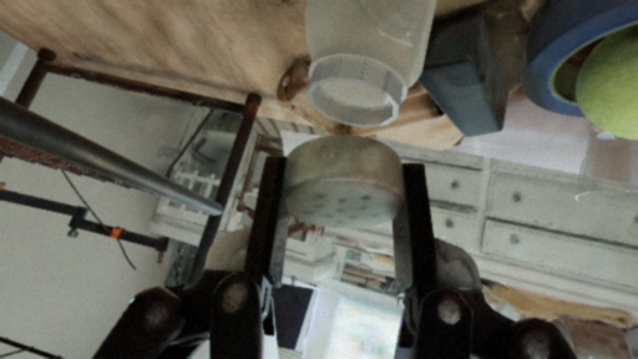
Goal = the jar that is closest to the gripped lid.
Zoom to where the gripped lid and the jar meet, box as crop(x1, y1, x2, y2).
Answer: crop(270, 40, 460, 230)
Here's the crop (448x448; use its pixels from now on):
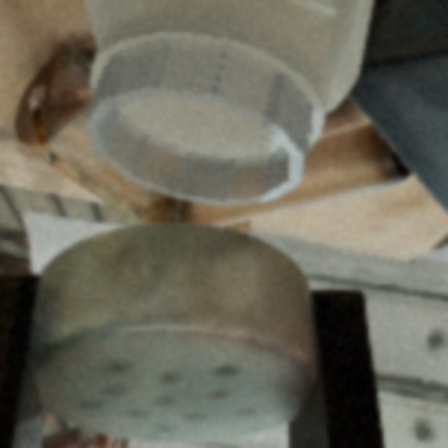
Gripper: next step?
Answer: Swing the gripped lid's rear end 11° to the left and 17° away from the viewer, pivoting on its leading end. Move the gripped lid 2 mm to the left. Then guide it straight on.
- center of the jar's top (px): (192, 155)
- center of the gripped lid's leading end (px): (169, 301)
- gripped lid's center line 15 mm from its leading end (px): (168, 391)
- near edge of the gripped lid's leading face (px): (184, 215)
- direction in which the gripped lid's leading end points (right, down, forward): [0.06, -0.86, 0.50]
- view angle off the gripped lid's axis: 58°
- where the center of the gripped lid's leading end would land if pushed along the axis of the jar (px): (206, 156)
